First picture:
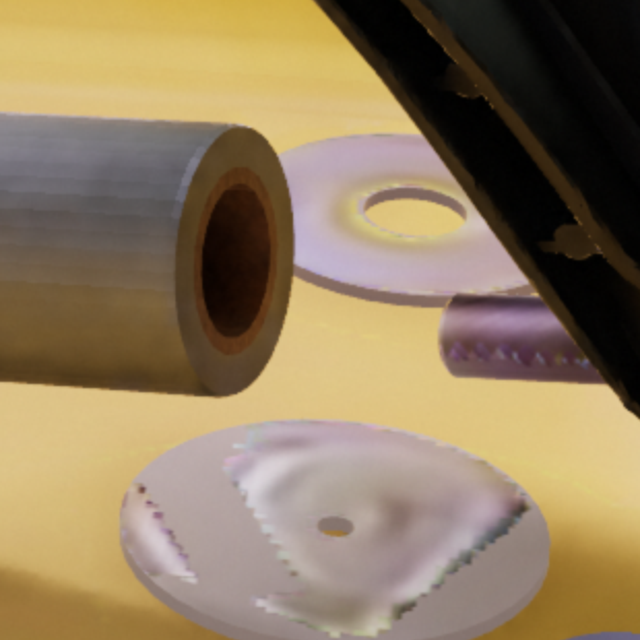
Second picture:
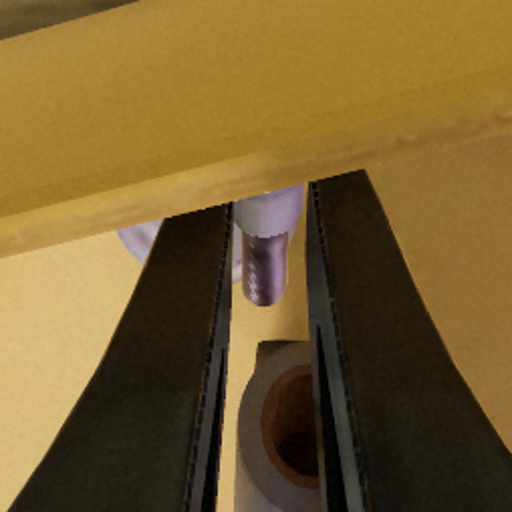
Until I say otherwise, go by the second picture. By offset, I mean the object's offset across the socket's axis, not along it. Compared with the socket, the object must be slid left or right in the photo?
Right
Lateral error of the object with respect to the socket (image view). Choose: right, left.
Left
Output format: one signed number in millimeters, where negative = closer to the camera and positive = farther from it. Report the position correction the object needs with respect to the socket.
-8.5
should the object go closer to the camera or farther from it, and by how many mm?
closer to the camera, 8.5 mm
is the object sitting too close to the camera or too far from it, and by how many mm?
too far from the camera, 8.5 mm
